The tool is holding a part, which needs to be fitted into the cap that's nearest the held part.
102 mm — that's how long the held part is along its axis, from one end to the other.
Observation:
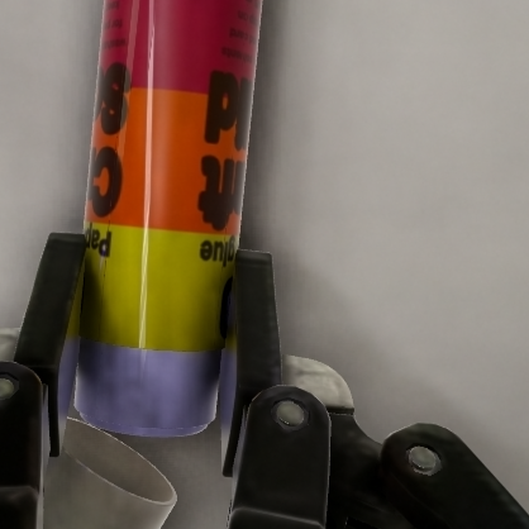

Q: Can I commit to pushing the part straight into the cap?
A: No. Tilt the part's rear end 26 degrees right and 3 degrees to the far side, pivoting on its leading end. Shift the part 0.14 cm left and 0.17 cm to the near side. Then push it straight in.

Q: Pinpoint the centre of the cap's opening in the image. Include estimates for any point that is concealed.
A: (112, 458)

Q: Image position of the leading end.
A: (143, 420)

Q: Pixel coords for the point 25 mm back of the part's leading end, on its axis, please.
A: (156, 290)

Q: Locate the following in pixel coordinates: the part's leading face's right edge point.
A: (207, 428)

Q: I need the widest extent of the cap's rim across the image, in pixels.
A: 144

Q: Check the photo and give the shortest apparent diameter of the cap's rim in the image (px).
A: 40

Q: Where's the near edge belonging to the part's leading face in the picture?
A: (135, 437)

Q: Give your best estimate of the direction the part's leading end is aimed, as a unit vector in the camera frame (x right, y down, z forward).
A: [-0.09, 0.99, 0.04]

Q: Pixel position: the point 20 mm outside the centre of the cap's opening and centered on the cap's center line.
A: (167, 368)

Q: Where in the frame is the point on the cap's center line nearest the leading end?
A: (136, 418)

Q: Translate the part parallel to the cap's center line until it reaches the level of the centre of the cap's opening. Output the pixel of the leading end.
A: (119, 460)
